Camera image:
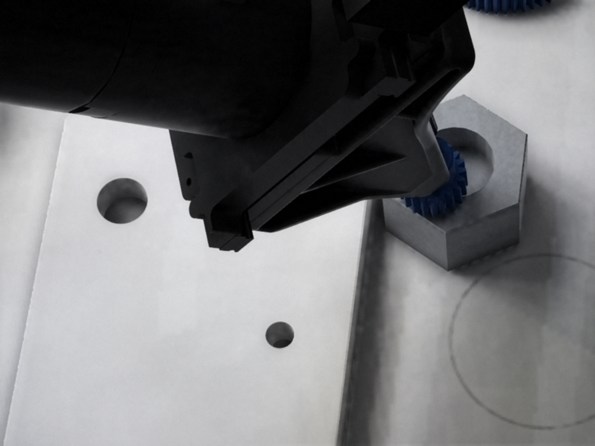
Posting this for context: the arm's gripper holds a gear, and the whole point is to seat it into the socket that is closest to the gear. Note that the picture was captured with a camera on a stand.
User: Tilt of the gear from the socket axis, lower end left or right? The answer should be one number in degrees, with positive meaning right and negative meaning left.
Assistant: 2
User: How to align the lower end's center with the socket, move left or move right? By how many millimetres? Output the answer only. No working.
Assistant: 7 mm right
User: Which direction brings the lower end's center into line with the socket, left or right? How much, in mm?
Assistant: 7 mm right
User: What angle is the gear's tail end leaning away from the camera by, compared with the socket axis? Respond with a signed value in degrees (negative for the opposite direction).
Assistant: -1
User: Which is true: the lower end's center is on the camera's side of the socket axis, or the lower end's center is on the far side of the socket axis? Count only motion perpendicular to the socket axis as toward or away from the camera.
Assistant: camera's side
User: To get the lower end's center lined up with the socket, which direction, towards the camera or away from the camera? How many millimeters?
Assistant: 9 mm away
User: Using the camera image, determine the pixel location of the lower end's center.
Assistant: [433, 186]
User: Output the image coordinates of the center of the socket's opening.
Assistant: [454, 162]
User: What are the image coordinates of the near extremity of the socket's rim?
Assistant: [456, 197]
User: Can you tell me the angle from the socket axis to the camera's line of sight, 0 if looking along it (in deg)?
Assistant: 28
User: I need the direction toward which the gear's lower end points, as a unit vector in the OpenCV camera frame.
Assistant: [0.11, 0.42, 0.90]
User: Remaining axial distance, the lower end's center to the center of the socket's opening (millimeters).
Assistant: 2 mm
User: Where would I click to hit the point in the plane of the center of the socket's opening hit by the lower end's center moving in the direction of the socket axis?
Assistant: [433, 189]
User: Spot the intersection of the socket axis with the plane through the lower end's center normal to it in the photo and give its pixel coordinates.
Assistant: [454, 159]
